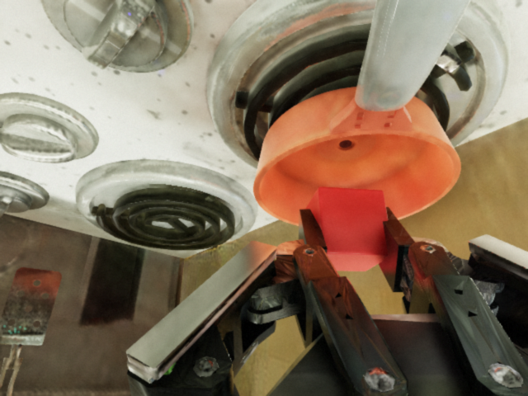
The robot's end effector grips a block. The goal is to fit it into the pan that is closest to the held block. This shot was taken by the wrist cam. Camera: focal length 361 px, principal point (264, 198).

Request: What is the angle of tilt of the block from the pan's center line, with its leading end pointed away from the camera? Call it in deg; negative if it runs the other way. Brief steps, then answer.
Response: If it were straight, the block would be seen about 64° from end-on
It's seen about 66° from end-on
Its rear end leans 66 - 64 = 2° further from the camera, so its leading end points nearer to the camera
=> -2
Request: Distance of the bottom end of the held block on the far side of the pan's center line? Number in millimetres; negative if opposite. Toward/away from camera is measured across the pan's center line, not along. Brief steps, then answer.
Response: Leading end at (340, 201), pan at (352, 189)
Gap along the axis ≈ 1.5 mm
Pushed straight in, it lands at (340, 198)
Its miss has a component of 6.9 px further from the camera
Scale that way ≈ 1.0 px/mm
Offset = 6.9 / 1.0 = 6.9 mm
=> 6.9
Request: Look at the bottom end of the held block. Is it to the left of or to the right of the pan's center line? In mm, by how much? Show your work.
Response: Leading end at (340, 201), pan at (352, 189)
Gap along the axis ≈ 1.5 mm
Pushed straight in, it lands at (340, 198)
Its miss has a component of 12.9 px to the left
Scale that way ≈ 2.22 px/mm
Offset = 12.9 / 2.22 = 5.8 mm
=> Left, 5.8 mm
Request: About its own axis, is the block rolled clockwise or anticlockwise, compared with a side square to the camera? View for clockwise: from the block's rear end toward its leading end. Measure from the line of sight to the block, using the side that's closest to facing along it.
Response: Clockwise
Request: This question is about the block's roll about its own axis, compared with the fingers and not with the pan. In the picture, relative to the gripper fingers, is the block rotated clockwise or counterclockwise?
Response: It's rotated clockwise.
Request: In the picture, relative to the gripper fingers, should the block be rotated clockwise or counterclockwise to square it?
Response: It should be rotated counterclockwise.
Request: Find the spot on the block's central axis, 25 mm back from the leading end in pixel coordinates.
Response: (346, 252)
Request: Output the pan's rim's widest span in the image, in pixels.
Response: 195 px
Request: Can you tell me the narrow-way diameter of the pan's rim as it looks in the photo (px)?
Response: 90 px
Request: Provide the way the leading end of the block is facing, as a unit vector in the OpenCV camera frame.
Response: [-0.01, -0.91, 0.42]
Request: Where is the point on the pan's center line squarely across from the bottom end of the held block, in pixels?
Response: (352, 192)
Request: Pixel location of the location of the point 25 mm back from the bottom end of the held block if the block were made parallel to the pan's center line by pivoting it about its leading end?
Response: (345, 251)
